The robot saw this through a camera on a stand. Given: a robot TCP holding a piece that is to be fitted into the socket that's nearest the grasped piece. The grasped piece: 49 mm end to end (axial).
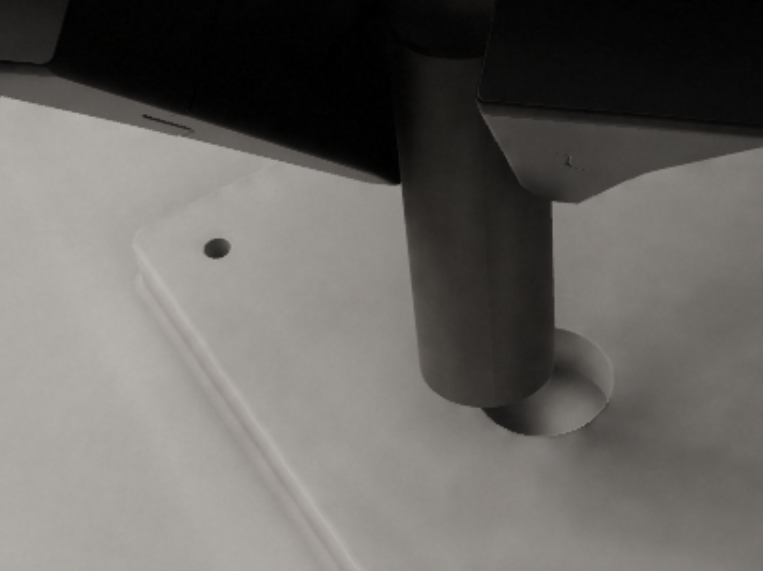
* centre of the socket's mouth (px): (542,380)
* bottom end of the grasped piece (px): (487,361)
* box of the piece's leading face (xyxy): [419, 315, 555, 410]
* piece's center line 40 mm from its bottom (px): (470,83)
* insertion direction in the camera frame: [0.14, 0.61, 0.78]
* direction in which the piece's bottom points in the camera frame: [0.12, 0.70, 0.70]
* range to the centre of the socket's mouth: 22.5 cm

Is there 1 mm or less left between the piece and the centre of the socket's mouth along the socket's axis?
no
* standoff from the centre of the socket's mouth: 13.2 mm
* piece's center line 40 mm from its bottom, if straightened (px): (464,114)
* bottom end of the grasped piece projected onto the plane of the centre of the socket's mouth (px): (493,427)
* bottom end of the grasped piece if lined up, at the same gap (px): (539,312)

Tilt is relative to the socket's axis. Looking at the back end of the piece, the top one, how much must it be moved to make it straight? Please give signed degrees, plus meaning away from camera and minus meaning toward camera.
-6.9°

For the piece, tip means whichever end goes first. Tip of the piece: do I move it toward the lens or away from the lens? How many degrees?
Away from the lens, 6.9°

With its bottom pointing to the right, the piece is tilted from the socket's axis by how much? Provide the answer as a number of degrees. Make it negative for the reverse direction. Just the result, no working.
-1.0

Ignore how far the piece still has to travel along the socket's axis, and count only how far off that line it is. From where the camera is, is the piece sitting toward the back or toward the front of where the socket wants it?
front

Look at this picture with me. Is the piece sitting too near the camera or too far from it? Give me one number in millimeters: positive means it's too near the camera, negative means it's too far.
+6.9 mm

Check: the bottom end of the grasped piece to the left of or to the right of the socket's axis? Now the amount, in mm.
left, 6.5 mm
